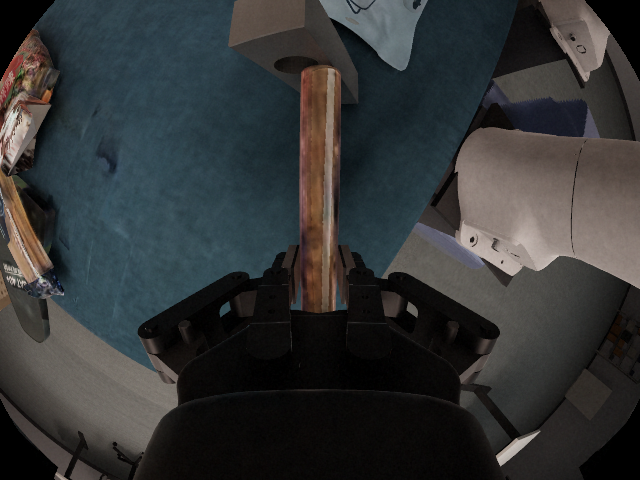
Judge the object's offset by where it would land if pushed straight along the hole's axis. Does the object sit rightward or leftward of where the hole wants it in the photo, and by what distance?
Rightward, 14.5 mm

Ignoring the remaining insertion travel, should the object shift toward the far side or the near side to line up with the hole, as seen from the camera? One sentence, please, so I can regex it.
It should shift toward the near side.
